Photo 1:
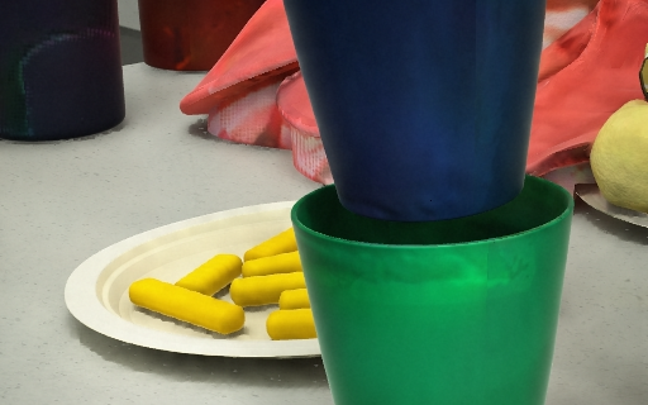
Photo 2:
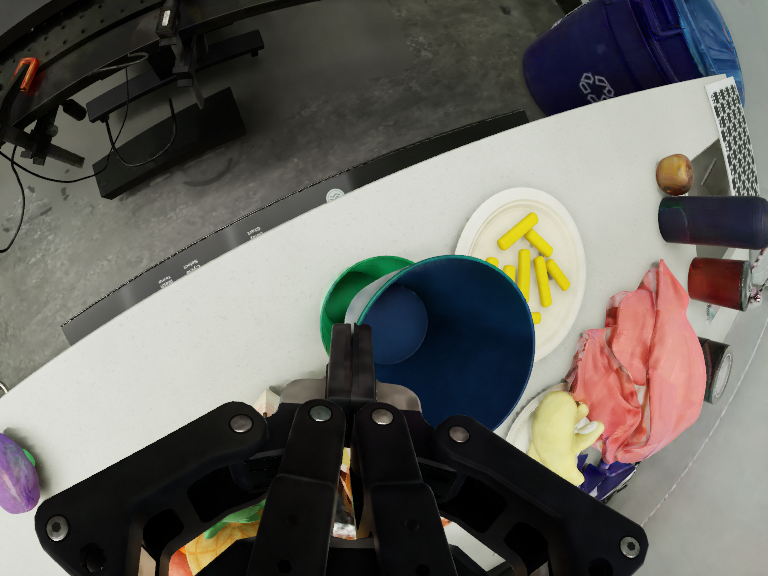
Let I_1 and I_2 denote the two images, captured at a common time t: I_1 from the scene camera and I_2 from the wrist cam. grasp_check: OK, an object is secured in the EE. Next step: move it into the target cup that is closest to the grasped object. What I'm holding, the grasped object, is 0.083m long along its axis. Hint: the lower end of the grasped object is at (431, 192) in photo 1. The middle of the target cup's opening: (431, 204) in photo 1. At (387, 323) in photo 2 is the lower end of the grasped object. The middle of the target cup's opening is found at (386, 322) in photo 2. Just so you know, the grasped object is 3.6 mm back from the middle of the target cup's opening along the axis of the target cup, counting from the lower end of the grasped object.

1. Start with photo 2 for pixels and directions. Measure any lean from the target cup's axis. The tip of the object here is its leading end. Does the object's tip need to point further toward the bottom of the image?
No

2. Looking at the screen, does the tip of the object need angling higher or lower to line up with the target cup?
Higher
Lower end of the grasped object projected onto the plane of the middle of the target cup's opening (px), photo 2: (385, 322)
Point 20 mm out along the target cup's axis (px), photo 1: (428, 134)
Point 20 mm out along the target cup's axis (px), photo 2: (398, 330)
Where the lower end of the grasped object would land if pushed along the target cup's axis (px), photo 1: (431, 204)
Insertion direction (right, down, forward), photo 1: [0.06, 0.96, 0.27]
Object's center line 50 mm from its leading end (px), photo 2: (420, 343)

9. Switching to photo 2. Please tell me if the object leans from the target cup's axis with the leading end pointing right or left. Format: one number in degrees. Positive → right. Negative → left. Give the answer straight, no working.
2

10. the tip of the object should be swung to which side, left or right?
left
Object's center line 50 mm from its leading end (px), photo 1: (417, 16)
